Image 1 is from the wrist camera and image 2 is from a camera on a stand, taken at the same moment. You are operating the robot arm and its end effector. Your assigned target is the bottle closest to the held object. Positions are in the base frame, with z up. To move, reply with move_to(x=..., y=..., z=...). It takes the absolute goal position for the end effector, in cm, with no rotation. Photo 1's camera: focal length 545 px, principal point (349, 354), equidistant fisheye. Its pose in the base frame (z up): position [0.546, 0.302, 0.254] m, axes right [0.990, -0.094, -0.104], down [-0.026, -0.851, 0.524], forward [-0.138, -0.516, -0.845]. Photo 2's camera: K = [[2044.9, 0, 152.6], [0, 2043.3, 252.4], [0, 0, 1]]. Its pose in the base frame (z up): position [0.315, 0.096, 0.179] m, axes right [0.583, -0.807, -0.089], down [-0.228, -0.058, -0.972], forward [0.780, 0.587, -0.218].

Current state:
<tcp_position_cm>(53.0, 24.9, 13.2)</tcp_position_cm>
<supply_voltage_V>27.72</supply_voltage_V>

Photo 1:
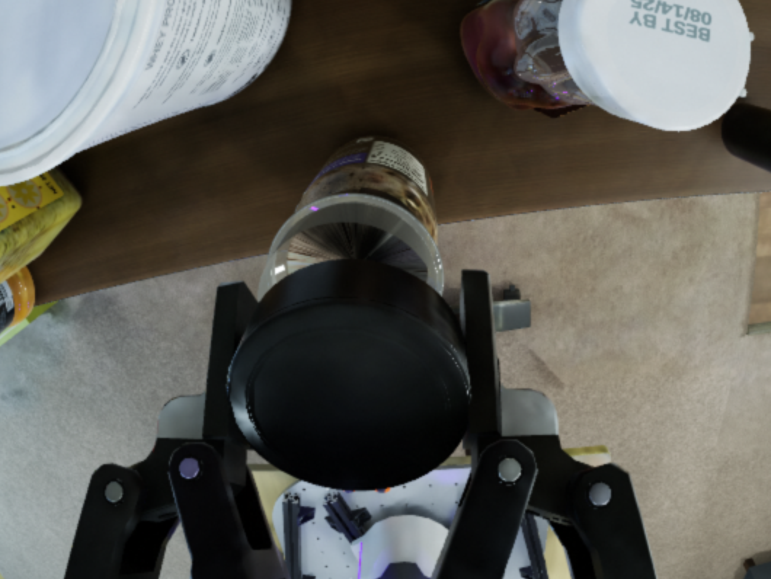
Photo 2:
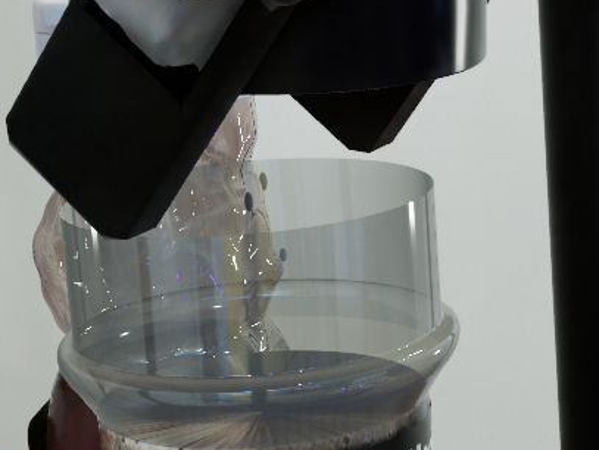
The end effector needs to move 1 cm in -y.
move_to(x=53.0, y=23.9, z=13.2)

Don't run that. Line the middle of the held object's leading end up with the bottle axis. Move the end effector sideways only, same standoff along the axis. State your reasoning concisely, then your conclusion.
Now at (53.0, 24.9, 13.2)
Move by (-0.3, 0.4, 0.0)
x: 53.0 - 0.3 = 52.7
y: 24.9 + 0.4 = 25.3
z: 13.2 + 0.0 = 13.2
So: move_to(x=52.7, y=25.3, z=13.2)
